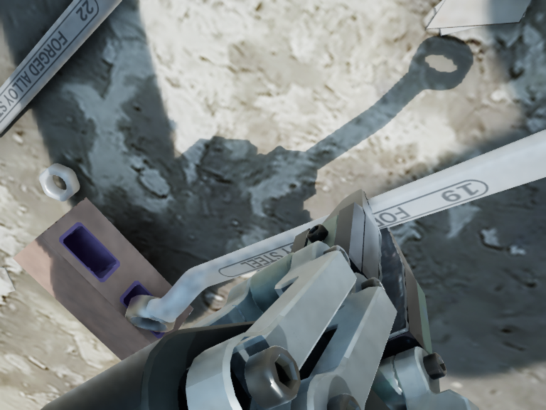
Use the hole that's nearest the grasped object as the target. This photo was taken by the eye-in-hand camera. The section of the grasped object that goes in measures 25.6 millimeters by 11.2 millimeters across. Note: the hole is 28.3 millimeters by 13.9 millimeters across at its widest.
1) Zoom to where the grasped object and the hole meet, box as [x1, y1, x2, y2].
[90, 220, 260, 390]
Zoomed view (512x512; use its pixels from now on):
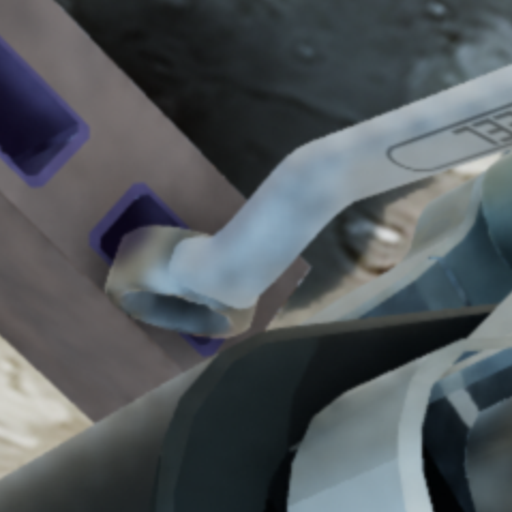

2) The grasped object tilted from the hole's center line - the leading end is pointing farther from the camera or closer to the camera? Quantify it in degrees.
0°

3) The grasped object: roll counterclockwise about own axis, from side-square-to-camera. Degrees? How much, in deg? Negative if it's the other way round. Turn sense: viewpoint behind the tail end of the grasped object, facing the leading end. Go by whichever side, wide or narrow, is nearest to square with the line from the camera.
-36

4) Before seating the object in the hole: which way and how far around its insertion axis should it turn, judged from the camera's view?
clockwise 22°

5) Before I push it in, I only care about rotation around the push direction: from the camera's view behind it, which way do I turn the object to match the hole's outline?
Clockwise

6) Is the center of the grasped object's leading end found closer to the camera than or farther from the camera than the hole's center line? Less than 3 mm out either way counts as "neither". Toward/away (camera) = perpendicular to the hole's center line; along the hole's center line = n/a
closer

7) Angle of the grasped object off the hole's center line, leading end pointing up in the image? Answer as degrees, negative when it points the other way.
0

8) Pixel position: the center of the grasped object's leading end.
[151, 293]

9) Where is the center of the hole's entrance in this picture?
[173, 269]

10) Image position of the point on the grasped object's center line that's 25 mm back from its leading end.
[221, 271]

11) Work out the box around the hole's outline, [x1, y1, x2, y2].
[95, 188, 247, 350]

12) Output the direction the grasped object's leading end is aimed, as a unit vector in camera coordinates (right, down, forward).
[-0.66, 0.31, 0.68]

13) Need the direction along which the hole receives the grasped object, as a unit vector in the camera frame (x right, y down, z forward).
[-0.66, 0.31, 0.68]

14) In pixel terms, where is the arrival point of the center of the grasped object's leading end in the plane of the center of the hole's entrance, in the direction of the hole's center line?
[149, 293]

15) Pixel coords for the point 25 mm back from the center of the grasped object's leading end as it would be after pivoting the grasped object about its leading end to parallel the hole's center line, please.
[220, 271]

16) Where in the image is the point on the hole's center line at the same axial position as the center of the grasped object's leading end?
[175, 268]
